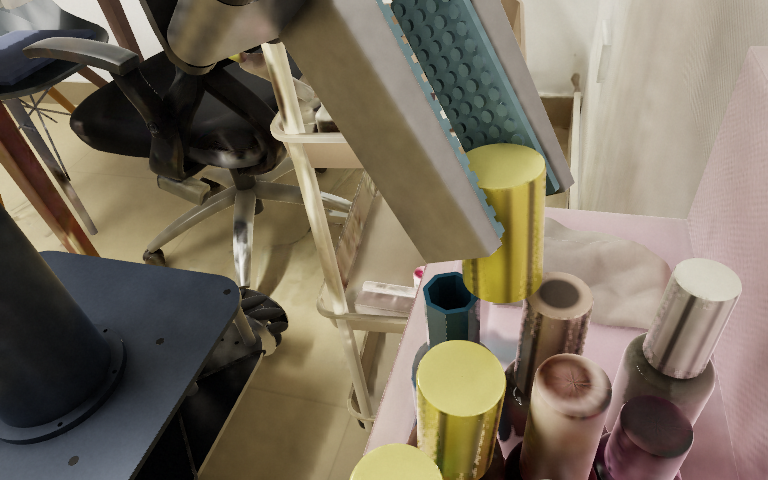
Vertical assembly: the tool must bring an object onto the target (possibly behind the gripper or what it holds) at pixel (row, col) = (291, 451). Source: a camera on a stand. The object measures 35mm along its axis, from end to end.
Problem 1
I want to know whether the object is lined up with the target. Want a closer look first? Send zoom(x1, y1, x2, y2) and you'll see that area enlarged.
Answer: zoom(390, 110, 650, 370)
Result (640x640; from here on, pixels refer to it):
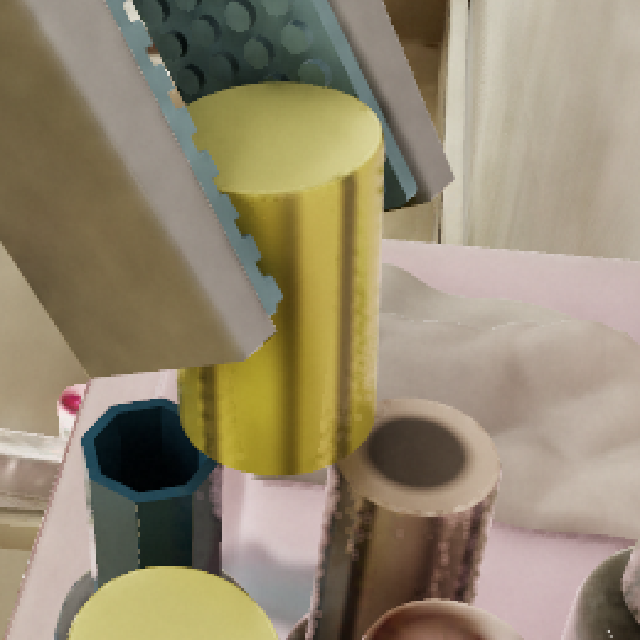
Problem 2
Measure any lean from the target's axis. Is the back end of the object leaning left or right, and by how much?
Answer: Left, 3°
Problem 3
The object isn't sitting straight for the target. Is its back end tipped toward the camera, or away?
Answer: Away
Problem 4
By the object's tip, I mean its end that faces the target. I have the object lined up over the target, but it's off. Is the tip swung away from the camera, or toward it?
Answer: Toward the camera.
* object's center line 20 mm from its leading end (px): (271,262)
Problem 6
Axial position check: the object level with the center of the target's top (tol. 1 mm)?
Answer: no
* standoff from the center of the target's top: 5.8 mm
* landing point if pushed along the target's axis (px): (273,445)
